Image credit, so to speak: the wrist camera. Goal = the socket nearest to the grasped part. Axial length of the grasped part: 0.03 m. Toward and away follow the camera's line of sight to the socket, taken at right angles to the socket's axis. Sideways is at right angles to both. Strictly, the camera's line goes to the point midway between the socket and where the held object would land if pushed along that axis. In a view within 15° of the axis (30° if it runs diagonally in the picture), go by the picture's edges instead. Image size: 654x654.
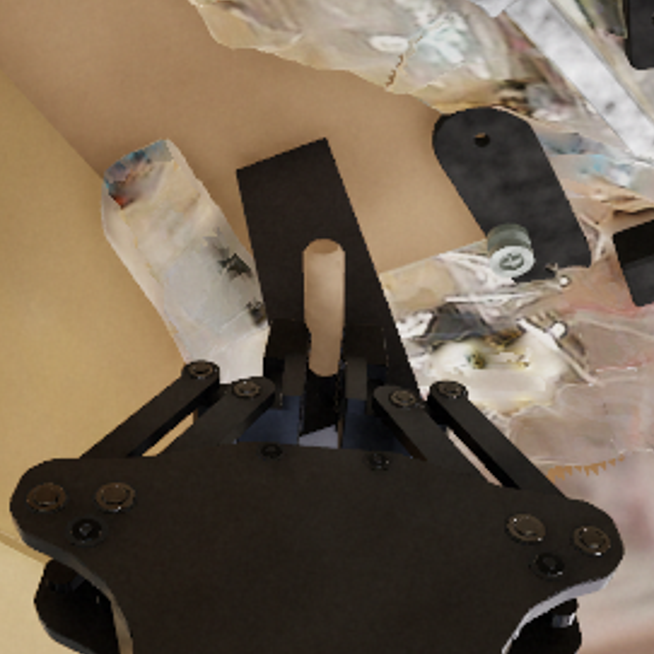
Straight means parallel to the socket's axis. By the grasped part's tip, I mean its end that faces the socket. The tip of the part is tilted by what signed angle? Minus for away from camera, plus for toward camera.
+10°

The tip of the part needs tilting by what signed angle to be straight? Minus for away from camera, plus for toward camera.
-10°

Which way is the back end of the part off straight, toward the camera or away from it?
Away from the camera, by 10°.

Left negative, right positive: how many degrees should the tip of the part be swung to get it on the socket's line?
19°

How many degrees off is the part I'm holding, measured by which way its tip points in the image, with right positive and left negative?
-19°

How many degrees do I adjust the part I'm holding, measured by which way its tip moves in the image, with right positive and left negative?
19°
